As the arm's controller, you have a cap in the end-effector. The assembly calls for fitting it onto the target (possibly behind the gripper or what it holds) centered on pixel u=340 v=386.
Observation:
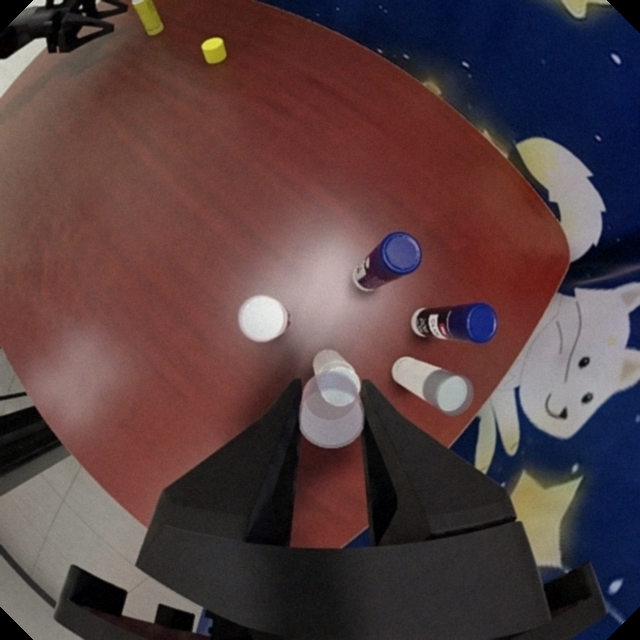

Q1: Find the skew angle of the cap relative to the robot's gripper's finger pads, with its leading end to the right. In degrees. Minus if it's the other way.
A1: 0

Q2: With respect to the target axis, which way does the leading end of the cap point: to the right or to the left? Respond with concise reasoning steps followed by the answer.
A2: Leading end at (330, 397)
20 mm back along its center line: (331, 415)
If it were straight, that would be at (335, 410)
The difference has a component of 3.7 px to the left
At about 2.58 px/mm, that's 3.7 / 2.58 = 1.4 mm
Its back end leans asin(1.4 / 20) = 4° that way, so its leading end points to the right
=> Right

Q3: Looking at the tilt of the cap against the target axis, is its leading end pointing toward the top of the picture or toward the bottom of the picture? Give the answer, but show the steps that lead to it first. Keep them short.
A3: Leading end at (330, 397)
20 mm back along its center line: (331, 415)
If it were straight, that would be at (335, 410)
The difference has a component of 4.7 px toward the bottom of the picture
At about 2.43 px/mm, that's 4.7 / 2.43 = 1.9 mm
Its back end leans asin(1.9 / 20) = 5° that way, so its leading end points toward the top of the picture
=> Up

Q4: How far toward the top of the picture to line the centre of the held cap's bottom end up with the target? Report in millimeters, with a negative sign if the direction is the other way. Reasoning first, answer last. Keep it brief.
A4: Leading end at (330, 397), target at (340, 386)
Gap along the axis ≈ 30.0 mm
Pushed straight on, it lands at (325, 383)
Its miss has a component of 3.8 px toward the top of the picture
Scale that way ≈ 1.76 px/mm
Offset = 3.8 / 1.76 = 2.2 mm
=> -2.2
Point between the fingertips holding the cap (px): (331, 390)
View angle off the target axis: 15°
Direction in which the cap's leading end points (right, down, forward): [0.02, -0.10, 1.00]
